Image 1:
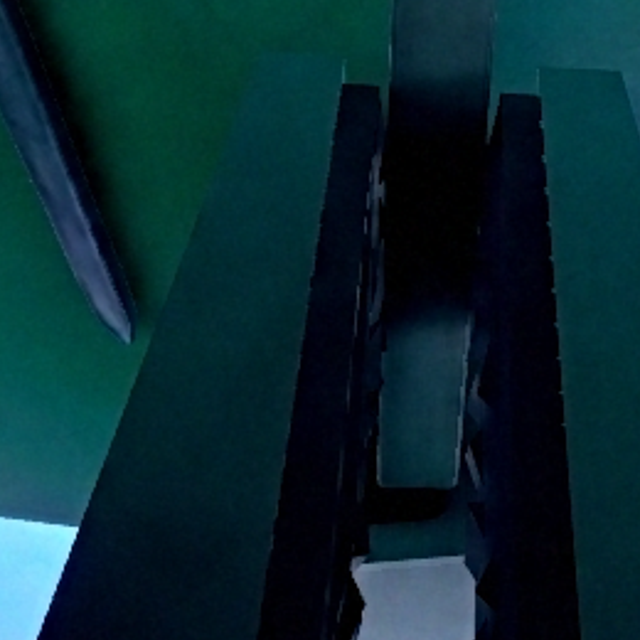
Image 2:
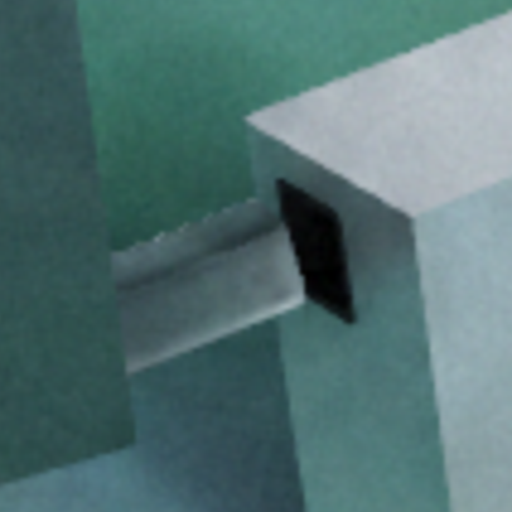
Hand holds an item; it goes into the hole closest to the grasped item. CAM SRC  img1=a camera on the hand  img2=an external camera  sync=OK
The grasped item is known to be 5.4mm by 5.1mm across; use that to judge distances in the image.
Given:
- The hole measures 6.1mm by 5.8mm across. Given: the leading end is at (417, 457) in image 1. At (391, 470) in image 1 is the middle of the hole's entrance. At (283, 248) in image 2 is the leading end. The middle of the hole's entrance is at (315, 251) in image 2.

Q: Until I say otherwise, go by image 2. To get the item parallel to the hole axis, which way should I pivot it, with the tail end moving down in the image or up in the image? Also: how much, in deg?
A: 0 degrees

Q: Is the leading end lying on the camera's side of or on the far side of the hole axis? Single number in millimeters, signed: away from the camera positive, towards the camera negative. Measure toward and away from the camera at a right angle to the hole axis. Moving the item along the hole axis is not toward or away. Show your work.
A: Image 2: leading end at (283, 248), hole at (315, 251)
Image 1: leading end at (417, 457), hole at (391, 470)
Let g be the gap along the axis, d the offset away from image 2's camera, and s the offset downward in image 2
s ≈ -0.9 mm
In image 2 it looks 1.7 mm out along the axis: 0.91 g + 0.42 d = 1.7
In image 1 it looks 1.8 mm across the axis (right is positive): 0.97 d - 0.26 s = 1.8
Solving: g = 1.1 mm, d = 1.6 mm
Answer: +1.6

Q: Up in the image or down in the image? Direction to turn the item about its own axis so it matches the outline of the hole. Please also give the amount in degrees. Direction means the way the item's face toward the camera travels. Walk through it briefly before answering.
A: Across its leading end, its midline runs from (272, 208) to (294, 288)
Matched to the hole, that would run from (272, 209) to (294, 288)
So it's rolled about 2° up in the image
Answer: 2 degrees down

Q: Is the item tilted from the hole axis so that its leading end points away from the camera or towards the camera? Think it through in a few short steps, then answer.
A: If it were straight, the item would be seen about 66° from end-on
It's seen about 78° from end-on
Its tail end leans 78 - 66 = 12° away from the camera, so its leading end points towards the camera
Answer: towards

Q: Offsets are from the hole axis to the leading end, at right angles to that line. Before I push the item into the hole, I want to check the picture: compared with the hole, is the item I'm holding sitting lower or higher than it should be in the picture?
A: higher
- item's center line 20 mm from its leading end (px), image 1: (431, 209)
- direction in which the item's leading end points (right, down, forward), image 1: [-0.06, 0.86, 0.50]
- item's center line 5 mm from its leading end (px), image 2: (205, 280)
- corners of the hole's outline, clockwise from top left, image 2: (282, 189), (335, 220), (349, 314), (296, 281)
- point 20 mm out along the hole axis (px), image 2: (13, 375)
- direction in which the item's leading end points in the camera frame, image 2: [0.91, -0.38, 0.16]
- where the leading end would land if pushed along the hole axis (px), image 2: (299, 242)
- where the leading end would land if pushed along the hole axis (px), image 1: (419, 467)

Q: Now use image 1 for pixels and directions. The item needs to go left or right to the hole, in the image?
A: Left

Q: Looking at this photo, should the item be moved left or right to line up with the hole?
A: It should be moved left.

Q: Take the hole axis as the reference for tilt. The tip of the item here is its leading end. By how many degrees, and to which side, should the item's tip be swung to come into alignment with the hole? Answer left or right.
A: 11 degrees, right

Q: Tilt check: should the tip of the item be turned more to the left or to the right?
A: right
